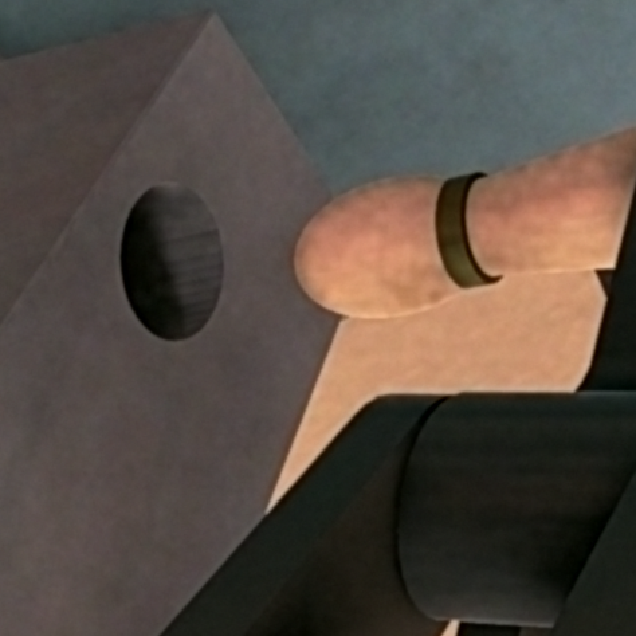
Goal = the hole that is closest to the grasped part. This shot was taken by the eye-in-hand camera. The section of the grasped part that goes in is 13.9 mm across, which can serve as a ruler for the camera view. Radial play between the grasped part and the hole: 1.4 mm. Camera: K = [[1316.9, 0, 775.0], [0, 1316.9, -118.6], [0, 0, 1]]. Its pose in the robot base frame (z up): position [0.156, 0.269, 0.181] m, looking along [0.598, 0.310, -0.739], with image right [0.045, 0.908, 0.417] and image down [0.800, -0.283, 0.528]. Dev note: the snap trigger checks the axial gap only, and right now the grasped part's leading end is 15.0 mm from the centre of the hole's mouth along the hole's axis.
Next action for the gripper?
Shift the grasped part 3.3 mm toward the top of the picture. Then push it straight in.

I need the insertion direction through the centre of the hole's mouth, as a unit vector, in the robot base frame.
[0.25, -0.88, -0.40]

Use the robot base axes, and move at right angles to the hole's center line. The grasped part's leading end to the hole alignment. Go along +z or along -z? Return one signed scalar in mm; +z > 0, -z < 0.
-2.6

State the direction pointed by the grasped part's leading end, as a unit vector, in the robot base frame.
[0.24, -0.88, -0.40]

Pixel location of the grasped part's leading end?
(302, 265)

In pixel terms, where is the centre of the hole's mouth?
(174, 260)

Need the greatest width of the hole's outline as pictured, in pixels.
160

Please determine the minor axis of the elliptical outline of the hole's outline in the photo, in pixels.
103

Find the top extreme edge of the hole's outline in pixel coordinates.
(165, 181)

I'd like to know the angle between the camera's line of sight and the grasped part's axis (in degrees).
58

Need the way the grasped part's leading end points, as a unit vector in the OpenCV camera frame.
[-0.96, 0.23, 0.17]

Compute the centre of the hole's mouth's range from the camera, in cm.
16.0 cm
